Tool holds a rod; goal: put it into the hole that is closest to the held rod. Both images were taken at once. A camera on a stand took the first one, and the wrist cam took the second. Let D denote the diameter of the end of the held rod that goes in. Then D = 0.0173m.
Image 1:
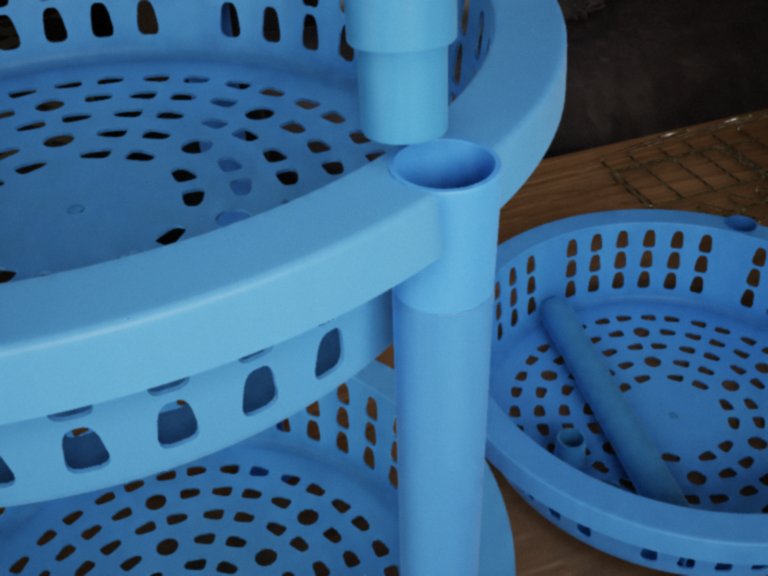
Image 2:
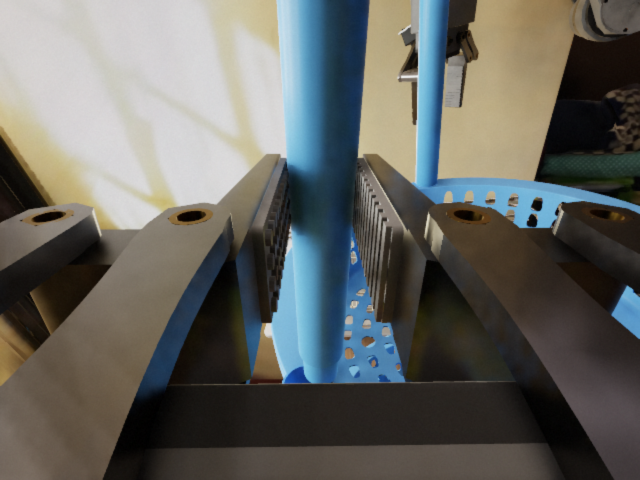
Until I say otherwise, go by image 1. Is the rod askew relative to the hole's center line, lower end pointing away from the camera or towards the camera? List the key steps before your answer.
Lower end at (404, 131)
10 mm back along its center line: (403, 81)
If it were straight, that would be at (404, 84)
The difference has a component of 3.2 px away from the camera
At about 2.18 px/mm, that's 3.2 / 2.18 = 1.5 mm
Its rear end leans asin(1.5 / 10) = 9° that way, so its lower end points towards the camera
Final answer: Towards
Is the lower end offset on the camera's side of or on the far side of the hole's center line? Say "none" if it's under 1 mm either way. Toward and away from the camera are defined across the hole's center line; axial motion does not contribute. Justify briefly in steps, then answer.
Image 1: lower end at (404, 131), hole at (444, 162)
Image 2: lower end at (320, 370), hole at (303, 383)
Let g be the gap along the axis, d the offset away from image 1's camera, and s the offset to the right in image 1
s ≈ -7.7 mm
In image 1 it looks 6.2 mm out along the axis: 0.87 g + 0.49 d + 0.01 s = 6.2
In image 2 it looks 3.0 mm out along the axis: 0.56 g - 0.54 d - 0.63 s = 3.0
Solving: g = 3.3 mm, d = 6.9 mm
Final answer: Far side
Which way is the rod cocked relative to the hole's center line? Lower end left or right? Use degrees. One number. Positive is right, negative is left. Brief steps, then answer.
Lower end at (404, 131)
10 mm back along its center line: (403, 81)
If it were straight, that would be at (404, 84)
The difference has a component of 1.1 px left
At about 5.15 px/mm, that's 1.1 / 5.15 = 0.2 mm
Its rear end leans asin(0.2 / 10) = 1° that way, so its lower end points right
Final answer: +1
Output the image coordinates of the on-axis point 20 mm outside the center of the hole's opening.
(445, 66)
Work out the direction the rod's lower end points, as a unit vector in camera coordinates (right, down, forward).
[0.04, 0.88, 0.48]
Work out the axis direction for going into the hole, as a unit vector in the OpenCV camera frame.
[0.03, 0.80, 0.60]
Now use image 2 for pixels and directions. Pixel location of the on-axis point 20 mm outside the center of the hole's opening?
(296, 359)
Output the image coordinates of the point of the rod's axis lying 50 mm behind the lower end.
(321, 302)
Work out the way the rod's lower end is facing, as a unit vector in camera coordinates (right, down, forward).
[0.00, 0.81, 0.59]
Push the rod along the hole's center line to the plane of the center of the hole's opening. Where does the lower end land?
(321, 374)
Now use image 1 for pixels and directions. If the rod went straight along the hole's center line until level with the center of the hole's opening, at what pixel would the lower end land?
(405, 145)
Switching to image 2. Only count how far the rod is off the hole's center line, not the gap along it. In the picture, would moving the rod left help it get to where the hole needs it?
Yes
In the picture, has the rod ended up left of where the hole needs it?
No
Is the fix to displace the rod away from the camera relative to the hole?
No
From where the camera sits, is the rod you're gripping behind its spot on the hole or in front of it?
Behind
